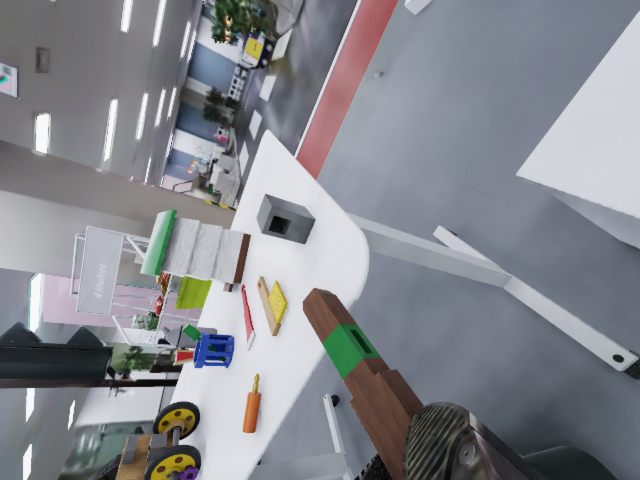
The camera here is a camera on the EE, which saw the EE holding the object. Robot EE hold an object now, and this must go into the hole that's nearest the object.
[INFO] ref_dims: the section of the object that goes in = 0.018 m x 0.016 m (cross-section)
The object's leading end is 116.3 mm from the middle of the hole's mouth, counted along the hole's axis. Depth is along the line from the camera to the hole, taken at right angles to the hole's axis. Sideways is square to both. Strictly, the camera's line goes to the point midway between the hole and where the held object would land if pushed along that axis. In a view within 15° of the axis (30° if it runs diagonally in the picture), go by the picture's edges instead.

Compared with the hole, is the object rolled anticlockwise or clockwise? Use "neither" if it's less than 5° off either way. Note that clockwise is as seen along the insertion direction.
clockwise
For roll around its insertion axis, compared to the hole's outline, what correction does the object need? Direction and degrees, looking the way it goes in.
Counterclockwise 12°
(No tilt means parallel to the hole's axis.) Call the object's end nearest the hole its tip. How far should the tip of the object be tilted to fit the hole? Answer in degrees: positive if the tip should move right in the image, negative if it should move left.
+5°
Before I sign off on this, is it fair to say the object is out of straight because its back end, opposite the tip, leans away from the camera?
Yes
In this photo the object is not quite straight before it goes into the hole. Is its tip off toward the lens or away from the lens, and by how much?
Toward the lens, 15°
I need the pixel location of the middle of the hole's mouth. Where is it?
(279, 225)
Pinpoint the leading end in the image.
(315, 296)
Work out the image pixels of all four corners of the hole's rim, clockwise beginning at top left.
(274, 215), (291, 220), (285, 234), (268, 230)
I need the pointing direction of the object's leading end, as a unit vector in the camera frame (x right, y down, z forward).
[-0.48, -0.58, 0.66]
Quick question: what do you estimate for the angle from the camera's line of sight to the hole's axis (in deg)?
26°
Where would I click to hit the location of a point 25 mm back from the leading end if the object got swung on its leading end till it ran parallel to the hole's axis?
(329, 323)
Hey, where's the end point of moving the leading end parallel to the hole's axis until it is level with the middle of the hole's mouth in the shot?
(279, 225)
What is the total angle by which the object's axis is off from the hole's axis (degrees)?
16°
